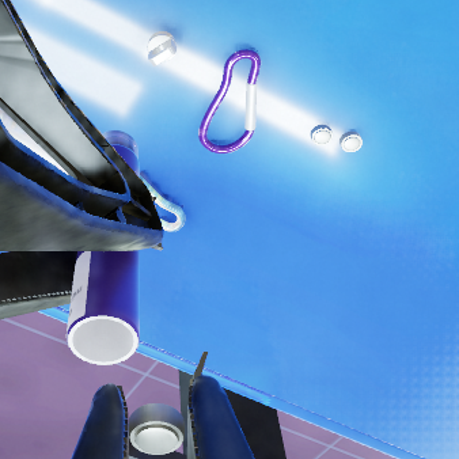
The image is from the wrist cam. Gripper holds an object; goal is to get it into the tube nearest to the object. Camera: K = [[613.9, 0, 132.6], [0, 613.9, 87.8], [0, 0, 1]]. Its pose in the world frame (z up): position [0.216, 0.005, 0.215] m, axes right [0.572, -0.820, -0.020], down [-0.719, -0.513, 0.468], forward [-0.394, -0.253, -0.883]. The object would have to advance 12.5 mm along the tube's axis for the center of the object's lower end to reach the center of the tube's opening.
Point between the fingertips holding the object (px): (157, 406)
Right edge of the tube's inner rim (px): (134, 341)
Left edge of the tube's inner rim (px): (72, 339)
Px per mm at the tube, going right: 5.7
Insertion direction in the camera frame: [0.02, -0.47, 0.88]
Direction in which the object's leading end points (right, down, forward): [0.02, -0.46, 0.89]
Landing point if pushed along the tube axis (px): (155, 353)
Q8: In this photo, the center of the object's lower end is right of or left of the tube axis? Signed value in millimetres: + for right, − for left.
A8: 9.3
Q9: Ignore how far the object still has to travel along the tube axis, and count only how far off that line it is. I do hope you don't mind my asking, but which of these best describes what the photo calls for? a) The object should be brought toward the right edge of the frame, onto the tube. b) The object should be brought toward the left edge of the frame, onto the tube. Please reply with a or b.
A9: b
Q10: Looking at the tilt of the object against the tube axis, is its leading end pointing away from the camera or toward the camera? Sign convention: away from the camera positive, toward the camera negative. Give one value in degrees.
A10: 1
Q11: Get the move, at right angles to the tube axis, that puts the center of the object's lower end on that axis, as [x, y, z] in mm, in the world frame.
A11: [-2.8, 9.3, 0.0]
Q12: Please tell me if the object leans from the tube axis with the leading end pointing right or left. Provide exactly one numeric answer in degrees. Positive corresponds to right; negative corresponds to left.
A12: 0
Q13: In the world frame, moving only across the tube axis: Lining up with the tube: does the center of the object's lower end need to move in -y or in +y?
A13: +y
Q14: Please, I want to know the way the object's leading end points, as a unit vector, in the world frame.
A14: [-0.01, -0.01, -1.00]
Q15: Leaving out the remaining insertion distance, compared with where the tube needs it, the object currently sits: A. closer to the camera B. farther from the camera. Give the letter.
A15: B
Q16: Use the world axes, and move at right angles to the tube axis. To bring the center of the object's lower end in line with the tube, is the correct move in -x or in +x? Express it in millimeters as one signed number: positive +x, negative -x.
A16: -2.8
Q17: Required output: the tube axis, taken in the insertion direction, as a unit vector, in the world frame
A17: [0.00, 0.00, -1.00]
